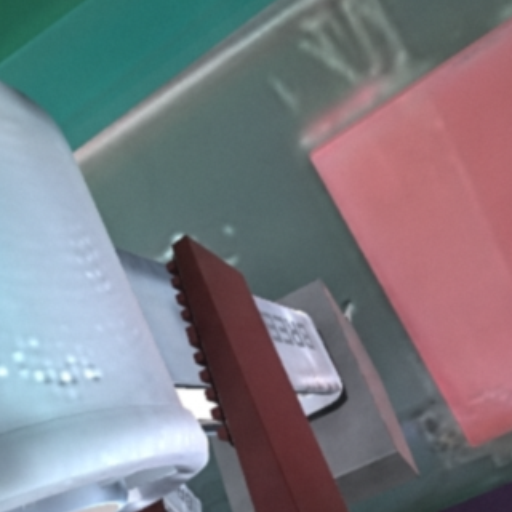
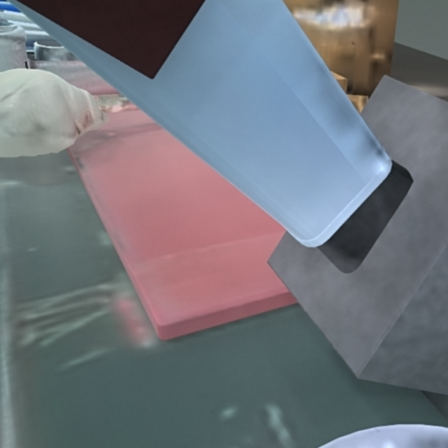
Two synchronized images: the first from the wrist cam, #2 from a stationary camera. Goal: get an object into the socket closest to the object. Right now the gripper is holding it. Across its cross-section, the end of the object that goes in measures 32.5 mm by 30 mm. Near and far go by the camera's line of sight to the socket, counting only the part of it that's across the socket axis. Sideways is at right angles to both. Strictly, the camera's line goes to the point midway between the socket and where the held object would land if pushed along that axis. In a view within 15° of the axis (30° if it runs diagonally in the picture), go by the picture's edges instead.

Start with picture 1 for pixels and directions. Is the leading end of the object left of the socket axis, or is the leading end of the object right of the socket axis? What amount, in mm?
Right, 2 mm

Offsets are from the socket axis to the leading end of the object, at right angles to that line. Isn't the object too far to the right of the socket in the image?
Yes

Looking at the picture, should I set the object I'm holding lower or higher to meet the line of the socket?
higher

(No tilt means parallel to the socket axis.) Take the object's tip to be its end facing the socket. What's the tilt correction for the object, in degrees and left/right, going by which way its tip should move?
4° left

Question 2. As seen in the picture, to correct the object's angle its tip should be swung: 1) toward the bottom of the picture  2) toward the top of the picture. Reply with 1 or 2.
1
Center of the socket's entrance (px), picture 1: (293, 380)
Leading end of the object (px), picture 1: (287, 371)
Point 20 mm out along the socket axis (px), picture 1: (271, 360)
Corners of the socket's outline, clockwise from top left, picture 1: (240, 360), (316, 321), (351, 402), (268, 441)
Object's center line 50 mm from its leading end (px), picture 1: (210, 361)
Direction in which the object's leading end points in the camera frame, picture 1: [0.48, 0.01, 0.88]
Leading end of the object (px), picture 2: (325, 182)
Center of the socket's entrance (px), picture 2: (354, 205)
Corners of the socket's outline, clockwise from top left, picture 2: (359, 138), (418, 176), (349, 281), (301, 230)
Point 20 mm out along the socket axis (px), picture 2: (301, 176)
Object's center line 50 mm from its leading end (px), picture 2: (194, 40)
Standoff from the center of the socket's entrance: 11 mm
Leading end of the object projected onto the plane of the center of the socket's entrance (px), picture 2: (354, 199)
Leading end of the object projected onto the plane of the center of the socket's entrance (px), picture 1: (298, 382)

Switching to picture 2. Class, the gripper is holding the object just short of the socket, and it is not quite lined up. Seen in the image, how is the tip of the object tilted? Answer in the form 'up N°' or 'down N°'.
down 13°
